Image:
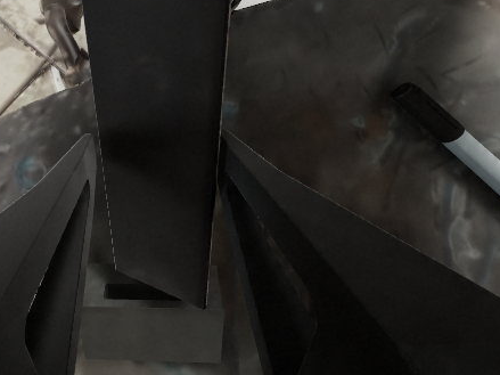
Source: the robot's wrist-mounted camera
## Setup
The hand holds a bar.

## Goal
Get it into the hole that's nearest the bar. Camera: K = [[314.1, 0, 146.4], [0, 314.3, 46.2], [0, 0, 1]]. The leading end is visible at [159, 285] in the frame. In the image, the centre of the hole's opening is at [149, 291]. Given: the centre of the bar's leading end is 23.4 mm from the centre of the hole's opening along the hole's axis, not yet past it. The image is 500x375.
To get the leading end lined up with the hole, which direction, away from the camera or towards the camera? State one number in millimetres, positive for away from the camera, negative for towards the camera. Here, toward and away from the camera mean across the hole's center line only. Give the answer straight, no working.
+11.7
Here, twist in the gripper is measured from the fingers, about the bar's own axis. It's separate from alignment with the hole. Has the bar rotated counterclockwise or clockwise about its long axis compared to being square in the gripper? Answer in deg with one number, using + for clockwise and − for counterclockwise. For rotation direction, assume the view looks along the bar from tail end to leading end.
+25
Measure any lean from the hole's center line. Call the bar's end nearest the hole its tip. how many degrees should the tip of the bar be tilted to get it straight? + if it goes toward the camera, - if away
+6°
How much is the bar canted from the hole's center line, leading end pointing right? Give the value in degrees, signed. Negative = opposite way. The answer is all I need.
0
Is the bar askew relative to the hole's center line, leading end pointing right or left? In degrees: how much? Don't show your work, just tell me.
0 degrees
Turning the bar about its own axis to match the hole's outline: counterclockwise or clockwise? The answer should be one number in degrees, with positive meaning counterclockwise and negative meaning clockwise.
+21
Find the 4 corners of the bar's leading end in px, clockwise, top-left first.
[119, 261], [207, 301], [204, 312], [114, 270]
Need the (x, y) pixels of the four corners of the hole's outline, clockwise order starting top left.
[105, 283], [193, 284], [195, 300], [102, 299]
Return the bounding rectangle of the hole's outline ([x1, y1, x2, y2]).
[102, 283, 195, 300]
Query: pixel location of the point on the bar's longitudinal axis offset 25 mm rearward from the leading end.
[158, 251]
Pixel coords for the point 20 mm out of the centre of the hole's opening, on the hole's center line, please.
[147, 265]
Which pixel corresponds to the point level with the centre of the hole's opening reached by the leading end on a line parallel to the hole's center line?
[160, 317]
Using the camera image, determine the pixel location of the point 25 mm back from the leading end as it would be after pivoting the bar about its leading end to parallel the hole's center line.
[157, 245]
